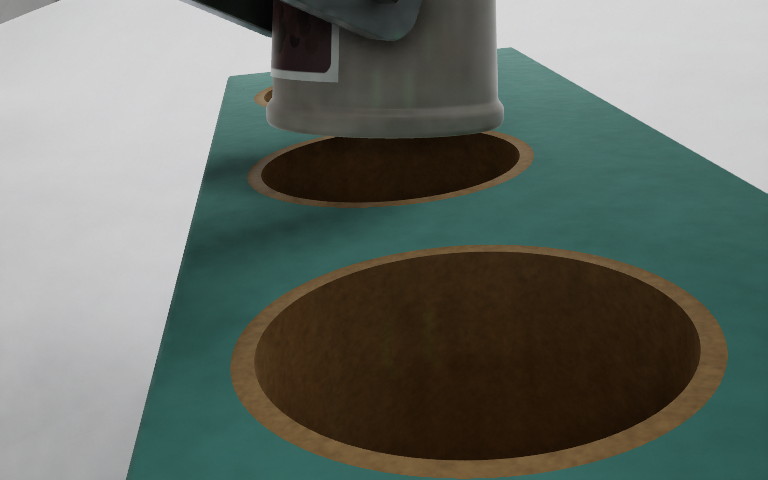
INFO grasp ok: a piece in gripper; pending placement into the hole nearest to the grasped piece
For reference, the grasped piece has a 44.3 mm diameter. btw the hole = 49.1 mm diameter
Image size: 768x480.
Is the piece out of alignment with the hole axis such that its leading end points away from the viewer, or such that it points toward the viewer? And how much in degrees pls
toward, 7°
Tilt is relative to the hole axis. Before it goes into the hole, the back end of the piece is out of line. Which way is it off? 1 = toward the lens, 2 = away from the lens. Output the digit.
2
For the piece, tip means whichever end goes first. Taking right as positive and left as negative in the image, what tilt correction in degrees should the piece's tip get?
6°
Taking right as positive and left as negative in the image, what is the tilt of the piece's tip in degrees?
-6°
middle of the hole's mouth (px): (389, 160)
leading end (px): (384, 124)
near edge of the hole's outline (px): (393, 200)
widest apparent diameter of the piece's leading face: 236 px
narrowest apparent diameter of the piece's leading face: 28 px
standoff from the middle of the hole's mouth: 7 mm
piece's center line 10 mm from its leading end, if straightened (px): (380, 71)
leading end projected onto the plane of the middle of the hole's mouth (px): (387, 160)
